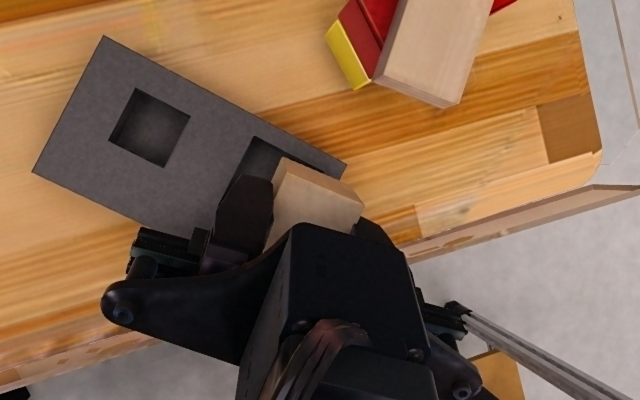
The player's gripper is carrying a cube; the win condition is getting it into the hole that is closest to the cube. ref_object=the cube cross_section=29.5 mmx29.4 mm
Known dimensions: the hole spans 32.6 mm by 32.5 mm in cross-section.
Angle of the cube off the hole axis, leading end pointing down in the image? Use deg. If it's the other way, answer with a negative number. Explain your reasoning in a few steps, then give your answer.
Leading end at [301, 204]
20 mm back along its center line: [306, 219]
If it were straight, that would be at [309, 208]
The difference has a component of 11.5 px down in the image
At about 2.81 px/mm, that's 11.5 / 2.81 = 4.1 mm
Its rear end leans asin(4.1 / 20) = 12° that way, so its leading end points up in the image
So: -12

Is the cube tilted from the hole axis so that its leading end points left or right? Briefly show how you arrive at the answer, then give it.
Leading end at [301, 204]
20 mm back along its center line: [306, 219]
If it were straight, that would be at [309, 208]
The difference has a component of 3.5 px left
At about 2.78 px/mm, that's 3.5 / 2.78 = 1.3 mm
Its rear end leans asin(1.3 / 20) = 4° that way, so its leading end points right
So: right

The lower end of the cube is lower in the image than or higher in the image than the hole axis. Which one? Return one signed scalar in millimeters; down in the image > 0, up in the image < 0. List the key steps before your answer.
Leading end at [301, 204], hole at [271, 190]
Gap along the axis ≈ 8.5 mm
Pushed straight in, it lands at [298, 203]
Its miss has a component of 13.7 px down in the image
Scale that way ≈ 2.47 px/mm
Offset = 13.7 / 2.47 = 5.5 mm
So: 5.5

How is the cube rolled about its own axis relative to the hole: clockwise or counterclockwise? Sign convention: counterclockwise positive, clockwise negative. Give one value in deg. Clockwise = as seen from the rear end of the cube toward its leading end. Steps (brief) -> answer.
Across its leading end, its midline runs from [266, 190] to [335, 218]
Matched to the hole, that would run from [268, 188] to [334, 221]
So it's rolled about 4° counterclockwise
So: 4

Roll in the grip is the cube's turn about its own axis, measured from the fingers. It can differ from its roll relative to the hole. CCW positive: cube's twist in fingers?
-6°

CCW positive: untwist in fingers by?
+6°
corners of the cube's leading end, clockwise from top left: [282, 155], [351, 185], [319, 251], [251, 224]
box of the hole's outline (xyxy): [216, 135, 325, 243]
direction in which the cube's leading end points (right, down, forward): [-0.12, -0.26, 0.96]
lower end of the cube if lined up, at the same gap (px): [273, 190]
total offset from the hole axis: 12.1 mm
